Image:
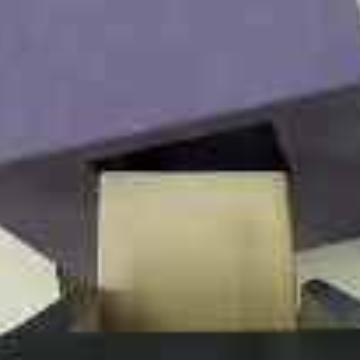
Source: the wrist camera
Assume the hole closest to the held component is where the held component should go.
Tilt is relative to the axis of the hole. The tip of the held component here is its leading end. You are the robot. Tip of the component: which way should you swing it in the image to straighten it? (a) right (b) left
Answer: b
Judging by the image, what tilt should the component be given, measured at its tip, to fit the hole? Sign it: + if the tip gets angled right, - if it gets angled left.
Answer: -8°
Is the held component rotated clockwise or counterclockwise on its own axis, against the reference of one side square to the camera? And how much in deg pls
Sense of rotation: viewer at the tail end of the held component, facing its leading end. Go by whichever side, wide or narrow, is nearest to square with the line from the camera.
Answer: Clockwise, 2°
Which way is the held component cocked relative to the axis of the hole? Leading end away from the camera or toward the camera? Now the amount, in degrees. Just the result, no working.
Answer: Away, 4°
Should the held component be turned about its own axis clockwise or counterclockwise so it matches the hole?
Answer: Counterclockwise
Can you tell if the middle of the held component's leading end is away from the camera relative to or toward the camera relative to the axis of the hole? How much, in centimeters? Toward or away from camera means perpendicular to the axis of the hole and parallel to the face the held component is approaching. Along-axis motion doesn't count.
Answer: Away, 0.17 cm
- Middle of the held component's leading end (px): (191,204)
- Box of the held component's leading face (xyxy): [100, 170, 286, 233]
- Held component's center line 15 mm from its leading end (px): (194,305)
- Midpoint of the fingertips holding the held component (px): (192,307)
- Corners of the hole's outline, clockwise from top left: (85,161), (271,120), (291,173), (131,208)
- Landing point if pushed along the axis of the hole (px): (186,172)
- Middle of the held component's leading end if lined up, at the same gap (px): (200,199)
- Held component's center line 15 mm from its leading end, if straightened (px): (207,306)
